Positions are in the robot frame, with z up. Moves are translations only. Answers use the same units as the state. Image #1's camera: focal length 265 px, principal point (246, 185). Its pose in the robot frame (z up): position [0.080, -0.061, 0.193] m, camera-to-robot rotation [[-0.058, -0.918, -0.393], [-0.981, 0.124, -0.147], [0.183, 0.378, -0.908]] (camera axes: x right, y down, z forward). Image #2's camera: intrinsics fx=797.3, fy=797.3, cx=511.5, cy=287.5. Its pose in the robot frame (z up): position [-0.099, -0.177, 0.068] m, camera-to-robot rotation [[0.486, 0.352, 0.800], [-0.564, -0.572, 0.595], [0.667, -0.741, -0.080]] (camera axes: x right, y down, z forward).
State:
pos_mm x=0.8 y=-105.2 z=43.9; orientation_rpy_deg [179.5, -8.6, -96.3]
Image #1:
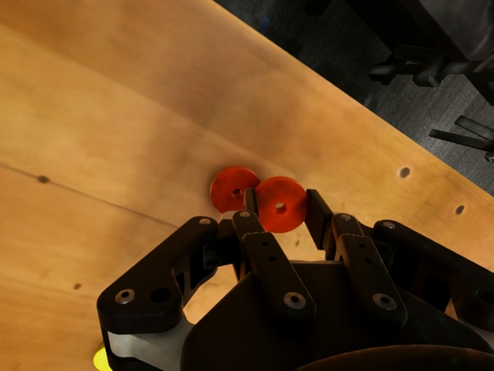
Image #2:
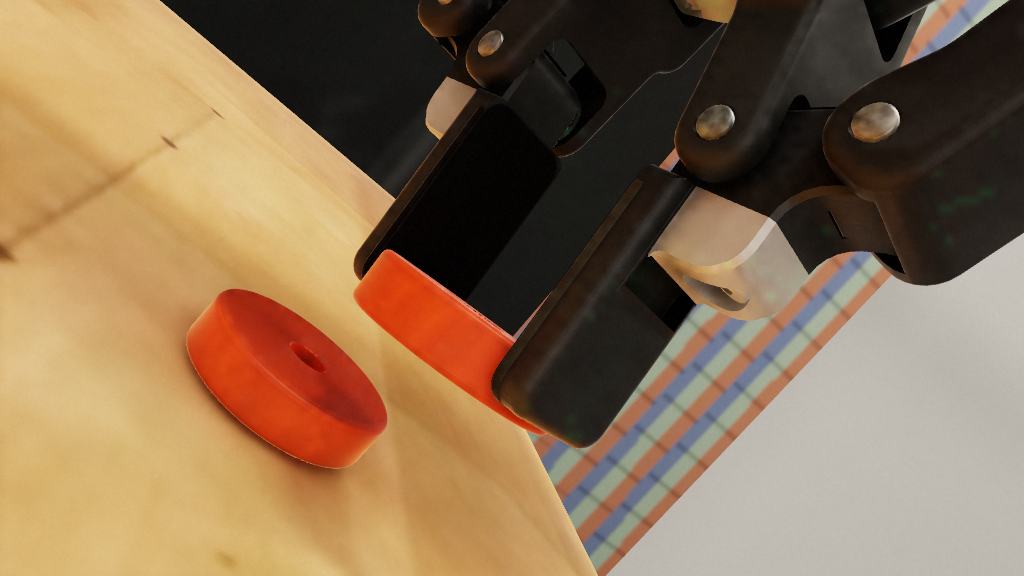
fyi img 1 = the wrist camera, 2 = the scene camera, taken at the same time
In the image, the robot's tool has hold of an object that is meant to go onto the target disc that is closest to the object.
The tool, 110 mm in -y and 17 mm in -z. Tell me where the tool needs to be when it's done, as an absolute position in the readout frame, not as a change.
x=0.8 y=-215.2 z=26.9
